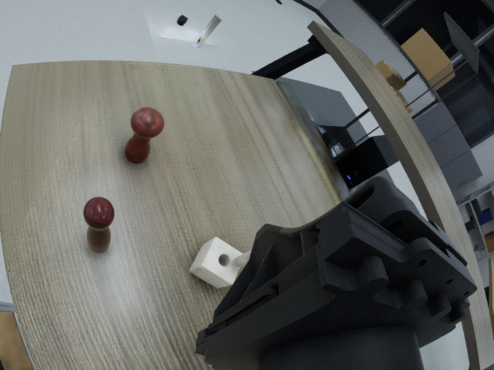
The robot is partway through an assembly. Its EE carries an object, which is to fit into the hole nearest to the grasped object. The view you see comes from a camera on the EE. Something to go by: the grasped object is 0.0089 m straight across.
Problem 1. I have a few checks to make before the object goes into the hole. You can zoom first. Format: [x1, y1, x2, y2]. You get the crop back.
[180, 220, 280, 320]
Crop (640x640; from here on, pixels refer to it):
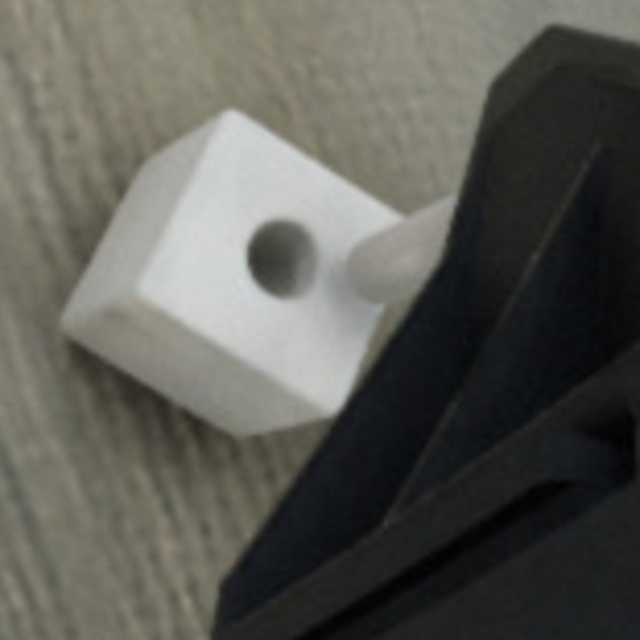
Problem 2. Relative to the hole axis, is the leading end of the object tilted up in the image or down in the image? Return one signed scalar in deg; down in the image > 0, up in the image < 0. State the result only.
1
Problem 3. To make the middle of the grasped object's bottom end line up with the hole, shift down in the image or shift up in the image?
Up
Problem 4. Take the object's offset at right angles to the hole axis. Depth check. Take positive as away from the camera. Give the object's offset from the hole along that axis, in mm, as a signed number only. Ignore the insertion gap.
+9.5
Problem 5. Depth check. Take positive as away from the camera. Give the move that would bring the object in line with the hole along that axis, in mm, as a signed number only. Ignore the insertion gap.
-9.5
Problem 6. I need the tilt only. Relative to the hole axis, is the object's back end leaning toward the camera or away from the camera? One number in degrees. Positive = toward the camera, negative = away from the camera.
2
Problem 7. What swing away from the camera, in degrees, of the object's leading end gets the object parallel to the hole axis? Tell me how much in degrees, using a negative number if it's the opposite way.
-2
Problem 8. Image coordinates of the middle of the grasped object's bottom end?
(376, 271)
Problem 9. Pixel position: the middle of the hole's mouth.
(286, 258)
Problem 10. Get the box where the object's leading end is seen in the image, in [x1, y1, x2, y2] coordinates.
[344, 237, 407, 305]
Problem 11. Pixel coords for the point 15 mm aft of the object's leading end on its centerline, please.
(435, 245)
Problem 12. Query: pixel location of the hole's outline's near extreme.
(251, 272)
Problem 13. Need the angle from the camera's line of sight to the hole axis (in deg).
30°
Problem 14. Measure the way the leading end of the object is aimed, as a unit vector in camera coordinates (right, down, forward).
[-0.48, 0.45, 0.75]
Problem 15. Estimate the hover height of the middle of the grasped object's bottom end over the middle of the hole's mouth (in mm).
2.9 mm
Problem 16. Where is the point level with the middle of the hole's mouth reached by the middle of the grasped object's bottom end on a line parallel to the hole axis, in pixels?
(364, 276)
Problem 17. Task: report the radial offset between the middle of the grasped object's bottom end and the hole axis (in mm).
11.1 mm
